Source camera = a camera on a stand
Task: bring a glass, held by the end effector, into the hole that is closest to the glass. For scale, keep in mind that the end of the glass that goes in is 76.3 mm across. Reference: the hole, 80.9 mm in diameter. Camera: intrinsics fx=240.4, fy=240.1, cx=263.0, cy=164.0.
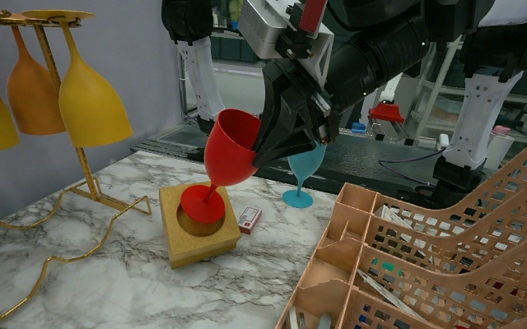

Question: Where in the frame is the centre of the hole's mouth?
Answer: (201, 213)

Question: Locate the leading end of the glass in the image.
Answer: (203, 203)

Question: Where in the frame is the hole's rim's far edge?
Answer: (209, 193)

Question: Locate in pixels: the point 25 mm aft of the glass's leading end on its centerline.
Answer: (208, 194)

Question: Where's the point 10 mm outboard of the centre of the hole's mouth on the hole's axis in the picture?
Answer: (202, 210)

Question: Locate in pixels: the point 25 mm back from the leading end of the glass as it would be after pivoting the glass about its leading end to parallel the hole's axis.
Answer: (206, 196)

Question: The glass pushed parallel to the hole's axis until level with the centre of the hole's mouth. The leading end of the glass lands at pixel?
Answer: (202, 206)

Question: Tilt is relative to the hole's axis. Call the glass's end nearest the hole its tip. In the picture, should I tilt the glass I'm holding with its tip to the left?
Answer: No

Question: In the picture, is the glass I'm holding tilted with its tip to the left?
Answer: Yes

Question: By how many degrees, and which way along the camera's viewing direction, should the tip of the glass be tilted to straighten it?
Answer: 12° away from the camera

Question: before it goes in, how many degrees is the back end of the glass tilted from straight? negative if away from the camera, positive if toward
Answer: -12°

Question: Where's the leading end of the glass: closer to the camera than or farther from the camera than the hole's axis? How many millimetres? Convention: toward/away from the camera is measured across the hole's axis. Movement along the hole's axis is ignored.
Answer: 12.6 mm farther

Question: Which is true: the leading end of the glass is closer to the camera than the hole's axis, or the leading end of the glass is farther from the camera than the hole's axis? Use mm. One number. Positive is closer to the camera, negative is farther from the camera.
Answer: -12.6
